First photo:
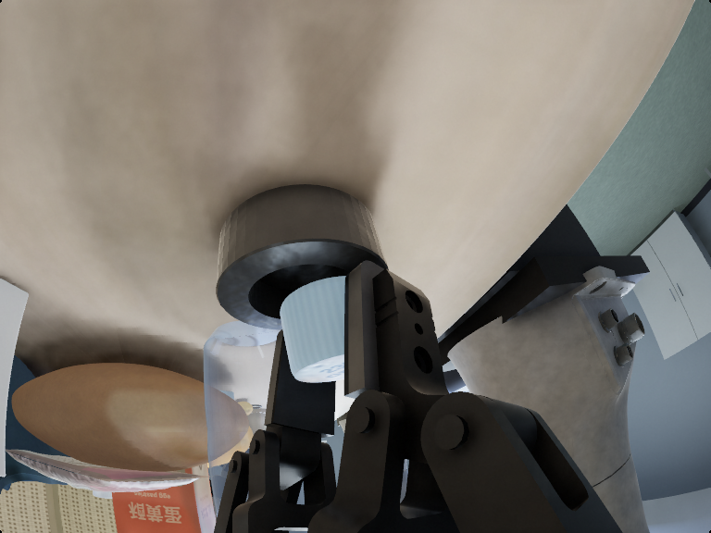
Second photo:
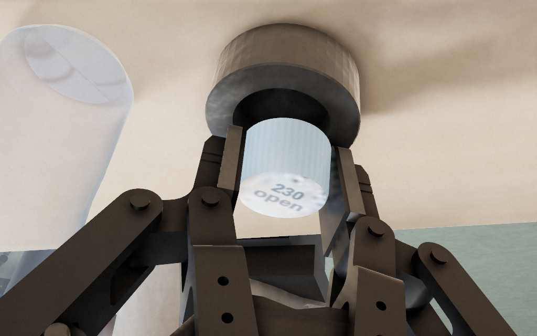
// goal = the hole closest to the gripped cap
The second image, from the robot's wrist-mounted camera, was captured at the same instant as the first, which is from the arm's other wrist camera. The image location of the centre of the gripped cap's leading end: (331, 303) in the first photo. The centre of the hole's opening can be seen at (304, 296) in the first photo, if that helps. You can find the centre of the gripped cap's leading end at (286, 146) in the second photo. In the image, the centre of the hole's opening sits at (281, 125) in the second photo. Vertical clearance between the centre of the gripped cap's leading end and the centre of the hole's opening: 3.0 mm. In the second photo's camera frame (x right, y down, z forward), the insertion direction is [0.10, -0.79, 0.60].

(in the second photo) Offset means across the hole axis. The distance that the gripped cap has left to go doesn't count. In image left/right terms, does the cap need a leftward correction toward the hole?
Yes
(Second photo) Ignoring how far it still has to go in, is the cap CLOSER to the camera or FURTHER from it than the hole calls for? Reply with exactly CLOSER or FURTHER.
FURTHER
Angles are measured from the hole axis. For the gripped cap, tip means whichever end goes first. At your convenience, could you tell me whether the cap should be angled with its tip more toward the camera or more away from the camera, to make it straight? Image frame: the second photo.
Away
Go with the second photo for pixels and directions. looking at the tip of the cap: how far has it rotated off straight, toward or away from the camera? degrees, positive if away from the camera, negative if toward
-2.6°
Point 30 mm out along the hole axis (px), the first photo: (317, 387)
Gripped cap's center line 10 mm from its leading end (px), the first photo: (337, 331)
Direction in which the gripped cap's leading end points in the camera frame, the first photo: [-0.23, -0.82, 0.52]
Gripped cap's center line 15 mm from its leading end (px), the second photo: (283, 179)
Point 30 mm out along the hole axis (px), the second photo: (273, 192)
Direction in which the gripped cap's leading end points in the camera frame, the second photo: [0.09, -0.82, 0.56]
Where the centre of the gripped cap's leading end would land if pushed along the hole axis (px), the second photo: (286, 140)
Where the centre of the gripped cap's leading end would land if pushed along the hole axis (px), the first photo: (329, 295)
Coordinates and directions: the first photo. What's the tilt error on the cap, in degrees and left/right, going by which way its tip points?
2.6° left
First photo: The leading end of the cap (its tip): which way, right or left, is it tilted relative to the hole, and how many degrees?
Left, 2.6°
